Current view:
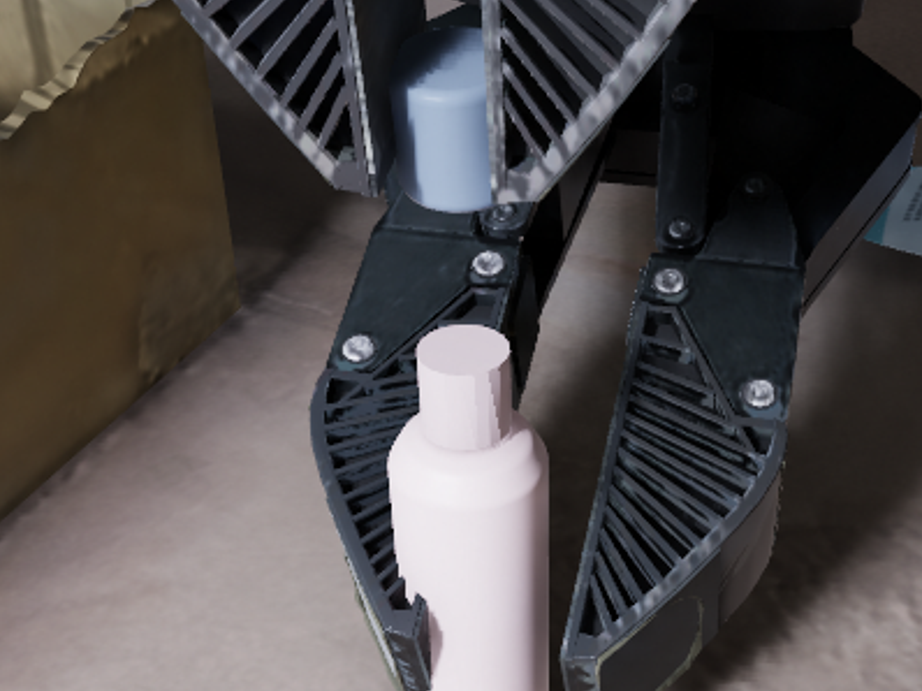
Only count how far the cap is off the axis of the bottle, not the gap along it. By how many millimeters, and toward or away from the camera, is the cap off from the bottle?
2.4 mm away from the camera.

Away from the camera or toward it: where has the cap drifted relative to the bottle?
Away from it

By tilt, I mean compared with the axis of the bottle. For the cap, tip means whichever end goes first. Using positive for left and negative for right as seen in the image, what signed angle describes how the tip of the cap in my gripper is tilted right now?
-3°

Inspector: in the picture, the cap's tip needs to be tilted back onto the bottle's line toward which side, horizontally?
Left

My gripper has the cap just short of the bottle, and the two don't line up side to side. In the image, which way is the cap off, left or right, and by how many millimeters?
Right, 1.0 mm

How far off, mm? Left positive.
-1.0 mm

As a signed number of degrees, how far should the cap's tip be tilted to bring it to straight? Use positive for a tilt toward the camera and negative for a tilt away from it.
+8°

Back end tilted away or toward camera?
toward
